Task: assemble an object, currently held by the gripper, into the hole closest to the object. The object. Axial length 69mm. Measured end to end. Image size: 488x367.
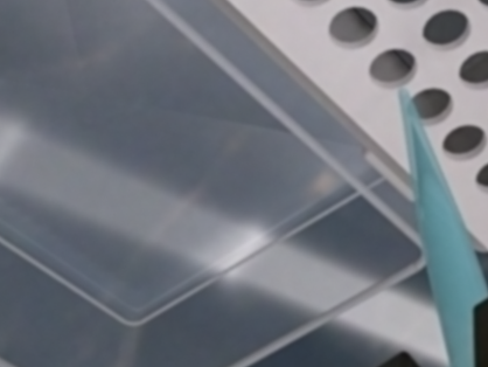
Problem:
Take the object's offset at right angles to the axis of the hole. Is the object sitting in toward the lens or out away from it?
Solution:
out
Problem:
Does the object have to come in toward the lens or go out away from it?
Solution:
in
